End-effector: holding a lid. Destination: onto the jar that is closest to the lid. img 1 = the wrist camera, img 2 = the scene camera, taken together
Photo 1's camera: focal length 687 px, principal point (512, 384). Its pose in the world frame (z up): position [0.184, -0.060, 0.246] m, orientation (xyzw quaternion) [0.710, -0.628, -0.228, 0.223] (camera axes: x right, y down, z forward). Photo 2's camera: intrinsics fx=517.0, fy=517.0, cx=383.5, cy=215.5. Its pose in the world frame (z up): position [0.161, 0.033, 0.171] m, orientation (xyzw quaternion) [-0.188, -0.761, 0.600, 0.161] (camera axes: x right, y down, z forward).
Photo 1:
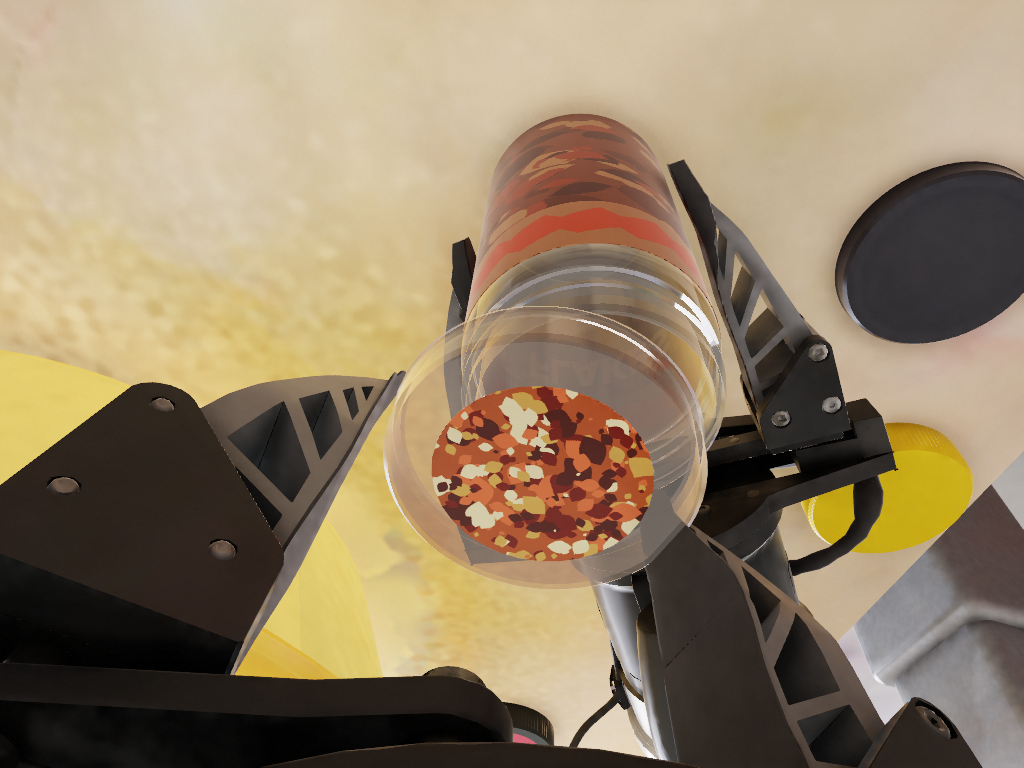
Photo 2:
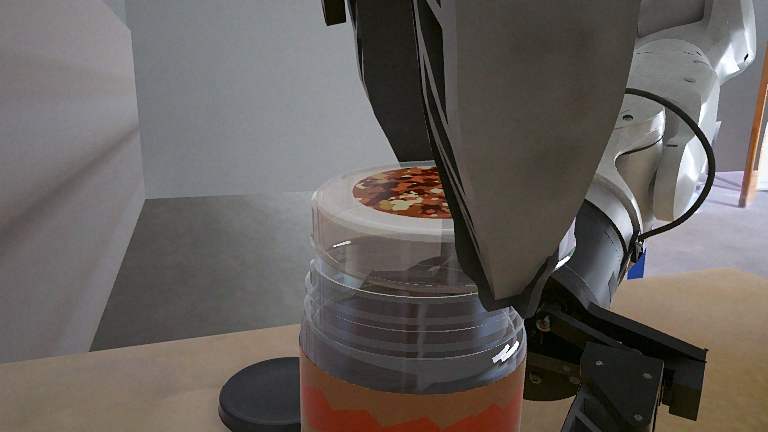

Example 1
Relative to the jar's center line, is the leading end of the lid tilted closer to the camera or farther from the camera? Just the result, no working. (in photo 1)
farther
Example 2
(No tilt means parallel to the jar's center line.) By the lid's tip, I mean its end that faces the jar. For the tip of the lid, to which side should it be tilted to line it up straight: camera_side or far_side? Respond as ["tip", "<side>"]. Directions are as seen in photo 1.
["tip", "camera_side"]
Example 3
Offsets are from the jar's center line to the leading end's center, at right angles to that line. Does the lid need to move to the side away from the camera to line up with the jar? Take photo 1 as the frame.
Yes
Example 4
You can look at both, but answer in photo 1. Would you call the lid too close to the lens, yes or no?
Yes
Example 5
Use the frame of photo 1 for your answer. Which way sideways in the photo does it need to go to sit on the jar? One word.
right
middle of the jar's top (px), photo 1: (593, 417)
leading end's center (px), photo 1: (545, 444)
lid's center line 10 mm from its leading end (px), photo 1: (541, 474)
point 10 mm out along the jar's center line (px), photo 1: (596, 447)
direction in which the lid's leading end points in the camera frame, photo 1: [0.11, -0.52, 0.85]
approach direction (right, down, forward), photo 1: [0.04, -0.60, 0.80]
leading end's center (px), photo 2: (439, 233)
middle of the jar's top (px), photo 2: (414, 259)
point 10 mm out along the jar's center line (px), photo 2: (415, 225)
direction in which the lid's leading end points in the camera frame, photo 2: [0.02, 0.94, 0.33]
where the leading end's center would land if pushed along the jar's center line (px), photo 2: (437, 271)
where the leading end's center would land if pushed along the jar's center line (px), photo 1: (545, 413)
